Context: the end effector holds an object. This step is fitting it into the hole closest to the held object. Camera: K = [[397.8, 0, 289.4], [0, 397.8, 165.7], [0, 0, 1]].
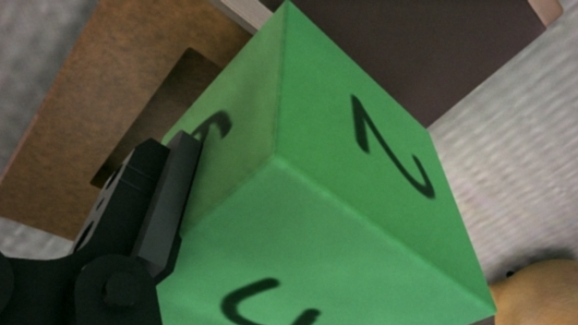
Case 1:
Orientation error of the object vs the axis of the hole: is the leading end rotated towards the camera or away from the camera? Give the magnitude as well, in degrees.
1° towards
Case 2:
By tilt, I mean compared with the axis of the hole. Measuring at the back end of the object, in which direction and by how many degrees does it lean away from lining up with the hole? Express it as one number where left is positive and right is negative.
+9°
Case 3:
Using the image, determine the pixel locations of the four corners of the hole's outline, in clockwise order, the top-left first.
(188, 45), (343, 150), (237, 246), (88, 183)
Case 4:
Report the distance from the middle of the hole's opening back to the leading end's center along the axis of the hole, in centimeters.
0.8
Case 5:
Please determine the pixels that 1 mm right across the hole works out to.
2.6
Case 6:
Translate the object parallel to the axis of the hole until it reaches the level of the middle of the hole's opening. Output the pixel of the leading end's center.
(291, 121)
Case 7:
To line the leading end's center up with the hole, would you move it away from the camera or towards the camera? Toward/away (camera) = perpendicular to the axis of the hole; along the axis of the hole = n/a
away
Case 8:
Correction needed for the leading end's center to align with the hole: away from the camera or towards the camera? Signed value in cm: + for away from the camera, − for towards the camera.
1.8
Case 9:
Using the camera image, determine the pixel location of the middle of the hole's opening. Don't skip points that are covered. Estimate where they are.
(218, 167)
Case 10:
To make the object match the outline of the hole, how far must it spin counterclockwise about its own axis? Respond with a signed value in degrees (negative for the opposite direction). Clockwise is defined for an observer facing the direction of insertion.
1
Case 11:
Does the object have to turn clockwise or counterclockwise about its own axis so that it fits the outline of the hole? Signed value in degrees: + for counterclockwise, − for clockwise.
1
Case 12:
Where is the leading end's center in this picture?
(294, 134)
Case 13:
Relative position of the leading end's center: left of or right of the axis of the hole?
right
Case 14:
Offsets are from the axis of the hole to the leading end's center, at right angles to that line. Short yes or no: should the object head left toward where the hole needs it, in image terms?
Yes
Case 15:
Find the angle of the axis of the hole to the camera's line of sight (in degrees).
40
